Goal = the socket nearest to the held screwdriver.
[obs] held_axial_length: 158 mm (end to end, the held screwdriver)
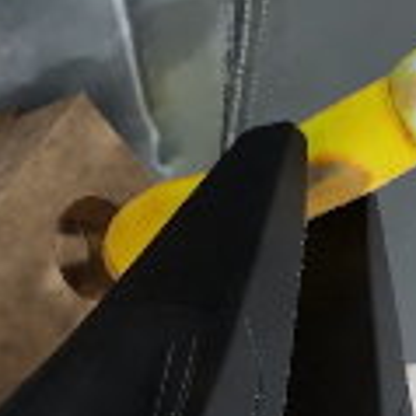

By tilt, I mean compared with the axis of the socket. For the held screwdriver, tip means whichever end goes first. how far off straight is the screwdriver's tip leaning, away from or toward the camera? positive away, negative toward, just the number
-6°
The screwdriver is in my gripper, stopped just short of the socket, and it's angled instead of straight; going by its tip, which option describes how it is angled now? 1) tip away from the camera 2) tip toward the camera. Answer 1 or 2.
2
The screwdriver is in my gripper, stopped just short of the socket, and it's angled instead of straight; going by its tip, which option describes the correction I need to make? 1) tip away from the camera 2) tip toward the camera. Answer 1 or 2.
1
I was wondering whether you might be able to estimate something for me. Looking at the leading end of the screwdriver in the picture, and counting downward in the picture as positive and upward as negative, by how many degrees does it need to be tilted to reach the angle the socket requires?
-16°
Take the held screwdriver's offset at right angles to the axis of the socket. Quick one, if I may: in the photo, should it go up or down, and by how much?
Up, 3.2 mm
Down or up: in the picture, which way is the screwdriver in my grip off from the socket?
down
